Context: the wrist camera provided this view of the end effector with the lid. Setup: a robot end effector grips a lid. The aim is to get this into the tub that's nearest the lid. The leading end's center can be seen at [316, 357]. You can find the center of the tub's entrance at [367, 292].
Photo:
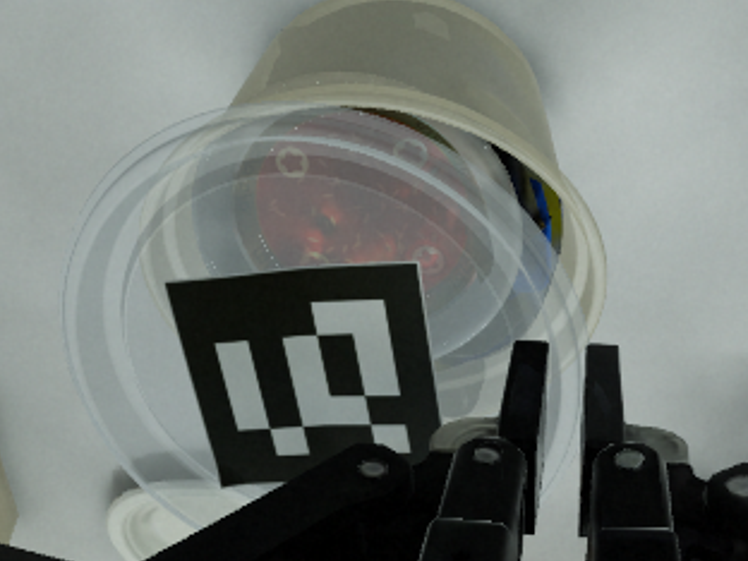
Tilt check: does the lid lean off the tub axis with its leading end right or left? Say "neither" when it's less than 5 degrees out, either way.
right

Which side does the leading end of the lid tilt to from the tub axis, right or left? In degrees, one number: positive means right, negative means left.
8

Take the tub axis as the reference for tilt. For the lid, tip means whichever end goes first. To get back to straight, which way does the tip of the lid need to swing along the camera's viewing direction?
Toward the camera

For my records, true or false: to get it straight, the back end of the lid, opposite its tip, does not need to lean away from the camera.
False

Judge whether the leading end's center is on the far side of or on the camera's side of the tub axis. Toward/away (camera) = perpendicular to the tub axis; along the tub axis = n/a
camera's side

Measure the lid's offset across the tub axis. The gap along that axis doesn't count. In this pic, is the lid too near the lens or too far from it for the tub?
Too near

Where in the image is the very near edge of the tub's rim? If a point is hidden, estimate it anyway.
[404, 112]

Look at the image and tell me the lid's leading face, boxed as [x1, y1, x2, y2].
[104, 134, 550, 533]

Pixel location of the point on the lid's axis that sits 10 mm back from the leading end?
[305, 382]

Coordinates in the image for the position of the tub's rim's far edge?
[342, 420]

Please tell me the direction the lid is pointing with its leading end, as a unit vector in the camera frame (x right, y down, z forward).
[0.09, -0.39, 0.92]

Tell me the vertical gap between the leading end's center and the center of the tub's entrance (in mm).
23.7 mm

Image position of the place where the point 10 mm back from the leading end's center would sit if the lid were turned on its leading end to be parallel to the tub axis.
[309, 393]

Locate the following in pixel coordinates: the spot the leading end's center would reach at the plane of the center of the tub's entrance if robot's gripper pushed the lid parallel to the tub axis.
[331, 281]

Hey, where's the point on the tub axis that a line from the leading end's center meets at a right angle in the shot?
[355, 369]
